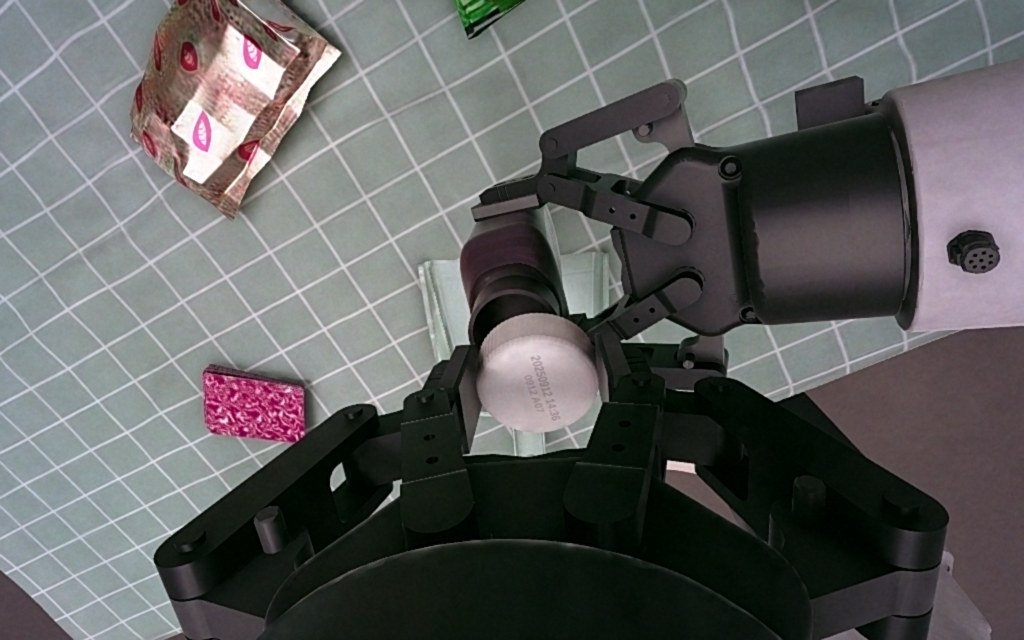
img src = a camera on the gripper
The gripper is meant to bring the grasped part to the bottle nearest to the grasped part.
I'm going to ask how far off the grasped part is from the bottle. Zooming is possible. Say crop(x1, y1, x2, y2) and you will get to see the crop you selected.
crop(400, 230, 660, 490)
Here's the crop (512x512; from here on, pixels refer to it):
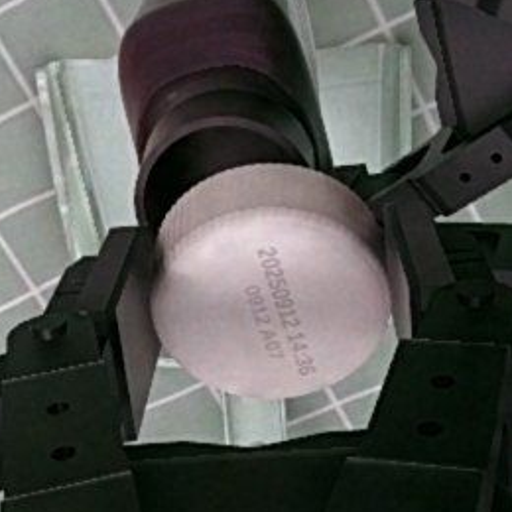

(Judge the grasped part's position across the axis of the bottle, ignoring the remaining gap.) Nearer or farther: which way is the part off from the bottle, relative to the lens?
Farther

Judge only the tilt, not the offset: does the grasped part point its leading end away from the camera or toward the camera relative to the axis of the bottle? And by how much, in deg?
toward, 11°

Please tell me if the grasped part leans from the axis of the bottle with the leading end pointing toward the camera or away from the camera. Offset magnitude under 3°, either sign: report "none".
toward

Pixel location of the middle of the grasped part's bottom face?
(269, 258)

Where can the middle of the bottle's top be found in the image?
(225, 203)

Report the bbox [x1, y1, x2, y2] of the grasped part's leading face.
[155, 162, 384, 344]

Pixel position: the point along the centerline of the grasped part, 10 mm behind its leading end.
(270, 294)

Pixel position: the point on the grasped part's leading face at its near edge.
(276, 161)

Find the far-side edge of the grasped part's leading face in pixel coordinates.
(262, 344)

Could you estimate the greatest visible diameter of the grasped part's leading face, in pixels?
230 px

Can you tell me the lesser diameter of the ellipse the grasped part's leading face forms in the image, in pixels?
182 px

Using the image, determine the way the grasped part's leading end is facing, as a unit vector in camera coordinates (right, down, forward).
[0.02, -0.54, 0.84]

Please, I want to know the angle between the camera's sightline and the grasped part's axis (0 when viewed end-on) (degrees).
37°

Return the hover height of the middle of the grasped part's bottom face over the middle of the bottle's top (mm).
11 mm

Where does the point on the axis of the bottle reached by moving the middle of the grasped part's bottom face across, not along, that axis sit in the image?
(222, 227)

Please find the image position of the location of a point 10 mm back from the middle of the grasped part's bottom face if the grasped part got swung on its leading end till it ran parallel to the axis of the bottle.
(269, 284)

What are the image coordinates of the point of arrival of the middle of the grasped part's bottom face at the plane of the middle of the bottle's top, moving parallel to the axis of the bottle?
(269, 233)

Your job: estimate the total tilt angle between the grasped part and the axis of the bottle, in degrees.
11°
